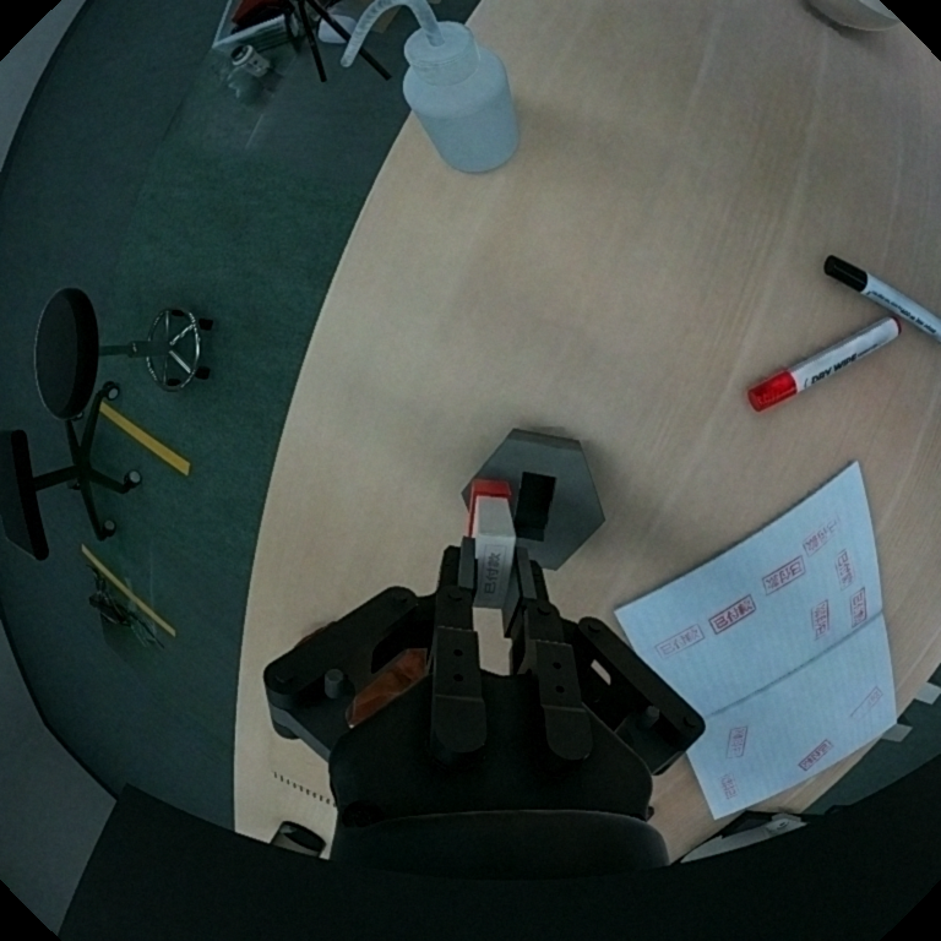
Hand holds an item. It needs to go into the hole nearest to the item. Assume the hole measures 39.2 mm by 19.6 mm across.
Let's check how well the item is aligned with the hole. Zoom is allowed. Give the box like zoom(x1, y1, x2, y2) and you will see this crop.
zoom(350, 400, 590, 640)
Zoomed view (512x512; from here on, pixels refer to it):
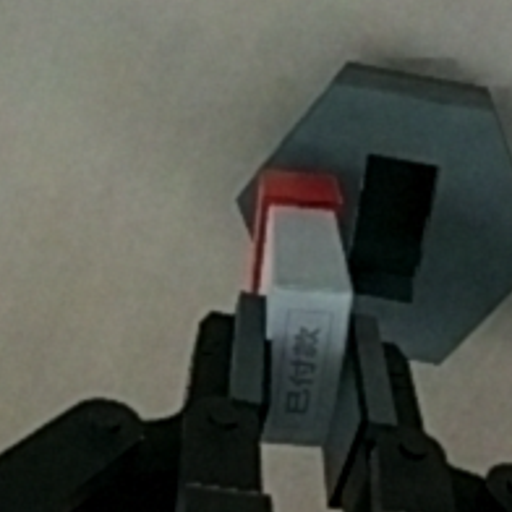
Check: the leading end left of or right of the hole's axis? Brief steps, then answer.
Leading end at (290, 243), hole at (390, 230)
Gap along the axis ≈ 12.9 mm
Pushed straight in, it lands at (297, 227)
Its miss has a component of 89.6 px left
Scale that way ≈ 3.78 px/mm
Offset = 89.6 / 3.78 = 23.7 mm
=> left
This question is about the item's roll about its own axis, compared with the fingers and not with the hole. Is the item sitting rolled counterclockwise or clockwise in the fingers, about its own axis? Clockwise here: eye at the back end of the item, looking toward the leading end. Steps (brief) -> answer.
Across its leading end, its midline runs from (253, 240) to (325, 247)
Square in the fingers, that would run from (254, 236) to (325, 250)
So it's rolled about 6° counterclockwise
=> counterclockwise
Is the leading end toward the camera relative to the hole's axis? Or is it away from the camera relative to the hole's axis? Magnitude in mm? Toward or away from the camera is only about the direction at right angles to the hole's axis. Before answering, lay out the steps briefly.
Leading end at (290, 243), hole at (390, 230)
Gap along the axis ≈ 12.9 mm
Pushed straight in, it lands at (297, 227)
Its miss has a component of 24.4 px away from the camera
Scale that way ≈ 3.58 px/mm
Offset = 24.4 / 3.58 = 6.8 mm
=> 6.8 mm away
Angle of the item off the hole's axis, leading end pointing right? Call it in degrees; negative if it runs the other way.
-11
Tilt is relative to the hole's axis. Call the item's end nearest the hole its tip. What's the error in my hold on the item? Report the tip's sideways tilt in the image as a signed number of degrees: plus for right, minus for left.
-11°
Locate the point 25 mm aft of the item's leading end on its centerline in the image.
(293, 283)
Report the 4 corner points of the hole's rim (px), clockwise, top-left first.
(366, 152), (441, 166), (412, 304), (340, 290)
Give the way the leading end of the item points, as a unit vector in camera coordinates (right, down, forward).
[0.00, -0.27, 0.96]
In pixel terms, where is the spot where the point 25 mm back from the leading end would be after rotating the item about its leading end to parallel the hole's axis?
(273, 279)
